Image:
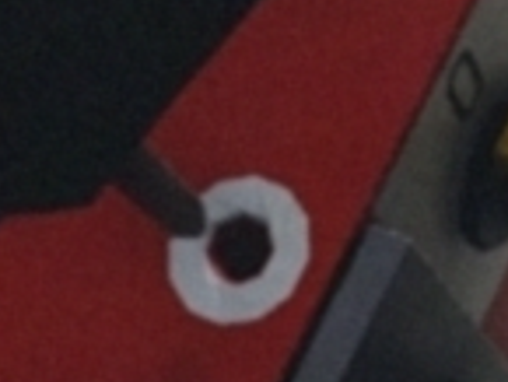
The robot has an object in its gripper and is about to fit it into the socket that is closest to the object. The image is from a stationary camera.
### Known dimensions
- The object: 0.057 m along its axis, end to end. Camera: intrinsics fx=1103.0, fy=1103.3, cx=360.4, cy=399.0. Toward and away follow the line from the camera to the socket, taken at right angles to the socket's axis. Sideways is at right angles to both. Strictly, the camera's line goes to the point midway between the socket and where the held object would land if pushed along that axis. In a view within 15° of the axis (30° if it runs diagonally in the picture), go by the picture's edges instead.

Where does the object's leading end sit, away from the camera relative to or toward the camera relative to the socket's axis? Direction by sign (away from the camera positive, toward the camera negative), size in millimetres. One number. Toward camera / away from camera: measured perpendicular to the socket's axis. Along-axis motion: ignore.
2.1

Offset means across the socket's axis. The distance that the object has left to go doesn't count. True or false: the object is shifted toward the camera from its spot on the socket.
False

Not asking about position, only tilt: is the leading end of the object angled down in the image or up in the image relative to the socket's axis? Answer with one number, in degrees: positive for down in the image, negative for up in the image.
3

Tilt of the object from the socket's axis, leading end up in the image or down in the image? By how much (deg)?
Down, 3°

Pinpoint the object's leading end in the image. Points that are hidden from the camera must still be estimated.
(198, 230)

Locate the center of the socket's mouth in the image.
(237, 249)

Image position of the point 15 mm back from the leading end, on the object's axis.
(146, 180)

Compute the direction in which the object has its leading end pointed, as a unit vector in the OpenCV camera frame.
[0.27, 0.24, 0.93]

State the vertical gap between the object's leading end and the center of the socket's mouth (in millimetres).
6.8 mm

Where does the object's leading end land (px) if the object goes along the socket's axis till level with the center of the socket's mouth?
(221, 248)

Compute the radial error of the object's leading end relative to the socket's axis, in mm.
2.4 mm
